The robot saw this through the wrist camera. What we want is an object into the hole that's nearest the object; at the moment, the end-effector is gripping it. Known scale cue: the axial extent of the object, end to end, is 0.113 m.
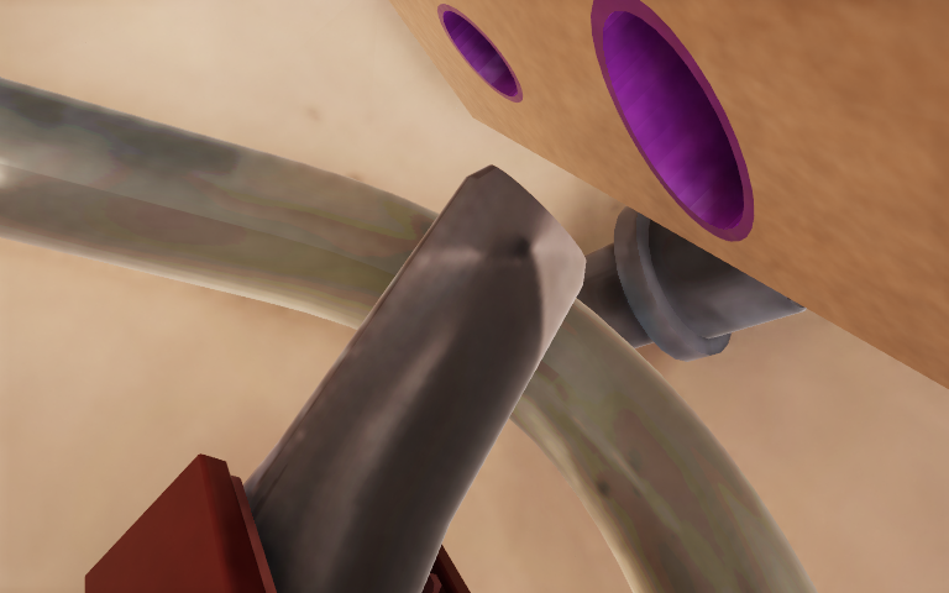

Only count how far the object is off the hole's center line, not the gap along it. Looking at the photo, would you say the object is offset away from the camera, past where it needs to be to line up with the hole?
Yes
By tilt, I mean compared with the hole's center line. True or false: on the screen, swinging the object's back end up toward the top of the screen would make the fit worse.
False
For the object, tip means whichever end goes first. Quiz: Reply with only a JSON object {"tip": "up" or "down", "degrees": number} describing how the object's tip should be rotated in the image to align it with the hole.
{"tip": "down", "degrees": 13}
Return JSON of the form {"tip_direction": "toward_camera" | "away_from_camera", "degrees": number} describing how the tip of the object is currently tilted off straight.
{"tip_direction": "away_from_camera", "degrees": 5}
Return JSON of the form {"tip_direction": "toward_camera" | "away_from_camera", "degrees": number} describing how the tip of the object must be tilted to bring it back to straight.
{"tip_direction": "toward_camera", "degrees": 5}
